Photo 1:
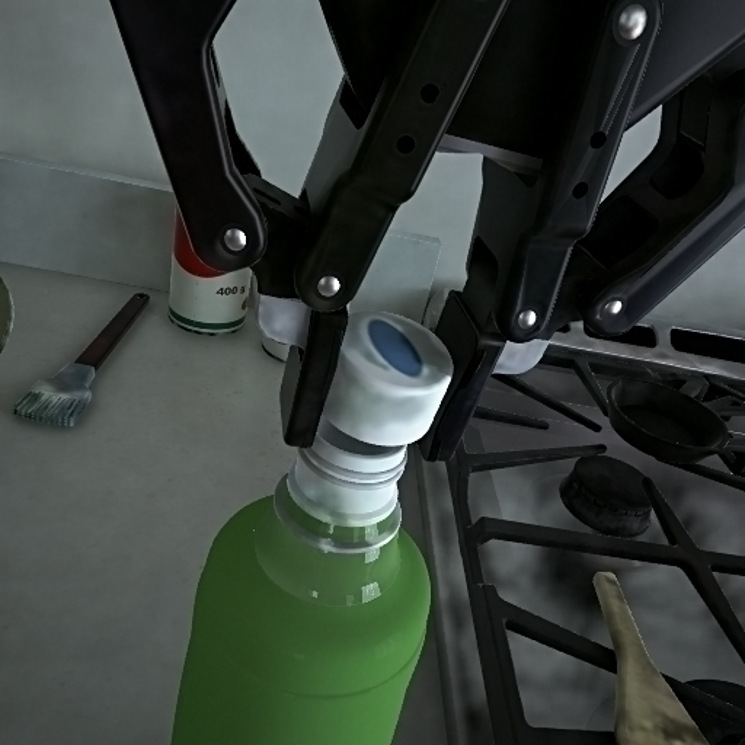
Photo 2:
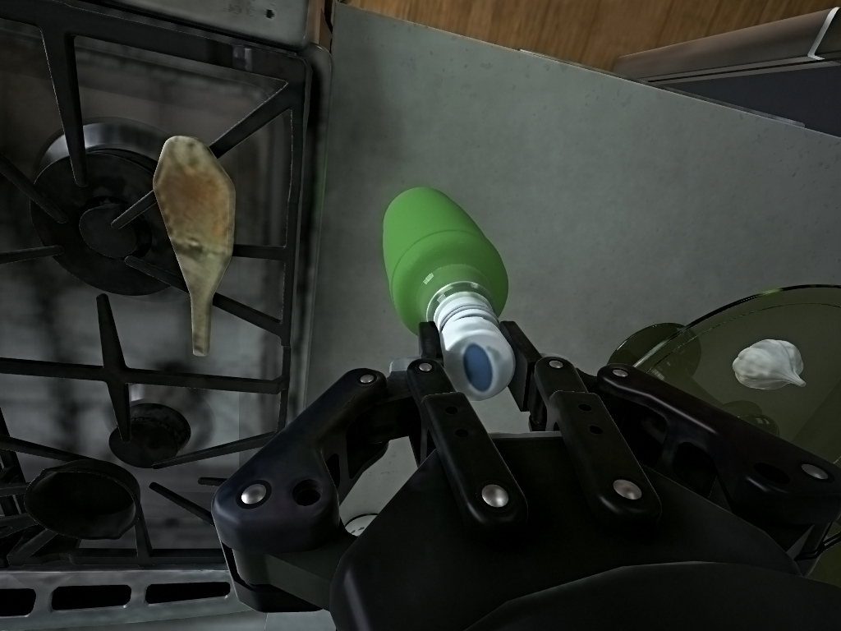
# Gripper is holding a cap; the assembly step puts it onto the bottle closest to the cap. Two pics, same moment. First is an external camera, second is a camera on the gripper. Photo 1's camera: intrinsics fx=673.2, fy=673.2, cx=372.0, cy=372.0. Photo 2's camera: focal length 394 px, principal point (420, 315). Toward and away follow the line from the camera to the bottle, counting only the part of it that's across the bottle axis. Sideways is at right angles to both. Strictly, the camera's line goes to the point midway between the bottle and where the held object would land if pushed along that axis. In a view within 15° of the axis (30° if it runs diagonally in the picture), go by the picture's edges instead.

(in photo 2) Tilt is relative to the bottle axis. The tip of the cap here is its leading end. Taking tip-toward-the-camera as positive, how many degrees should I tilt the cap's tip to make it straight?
10 degrees
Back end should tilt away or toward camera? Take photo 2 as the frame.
away
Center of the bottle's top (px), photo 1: (357, 426)
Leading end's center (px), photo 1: (373, 401)
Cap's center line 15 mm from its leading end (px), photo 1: (391, 353)
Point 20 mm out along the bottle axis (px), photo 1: (374, 355)
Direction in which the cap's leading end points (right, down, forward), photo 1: [-0.28, 0.75, 0.60]
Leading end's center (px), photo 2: (469, 350)
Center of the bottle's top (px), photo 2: (472, 339)
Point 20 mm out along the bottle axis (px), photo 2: (484, 365)
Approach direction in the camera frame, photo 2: [-0.12, -0.45, 0.88]
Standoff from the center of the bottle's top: 7 mm
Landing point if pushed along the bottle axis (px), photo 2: (466, 342)
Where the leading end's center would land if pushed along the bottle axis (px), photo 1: (367, 423)
